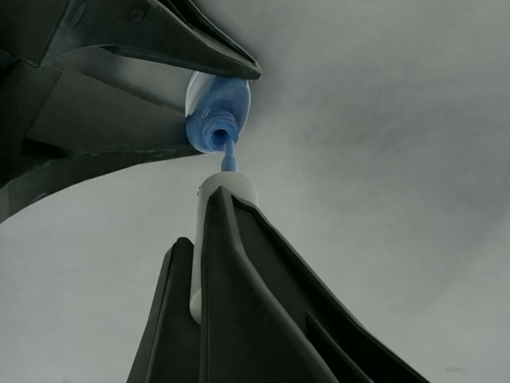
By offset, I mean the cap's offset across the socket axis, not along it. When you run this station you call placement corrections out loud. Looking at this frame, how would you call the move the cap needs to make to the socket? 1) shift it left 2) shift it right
1
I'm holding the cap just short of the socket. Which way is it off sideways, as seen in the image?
Right.
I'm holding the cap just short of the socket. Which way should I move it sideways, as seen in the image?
Left.
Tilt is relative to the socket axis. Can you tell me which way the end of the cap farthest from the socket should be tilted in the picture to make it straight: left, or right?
Right
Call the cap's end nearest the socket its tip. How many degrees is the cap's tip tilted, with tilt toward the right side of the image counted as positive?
4°
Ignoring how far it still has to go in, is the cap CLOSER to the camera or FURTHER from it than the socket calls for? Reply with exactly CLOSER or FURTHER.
CLOSER
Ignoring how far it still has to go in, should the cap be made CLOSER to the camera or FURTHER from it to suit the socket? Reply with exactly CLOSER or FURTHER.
FURTHER
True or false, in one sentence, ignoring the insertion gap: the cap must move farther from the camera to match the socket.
True, it must move farther from the camera.
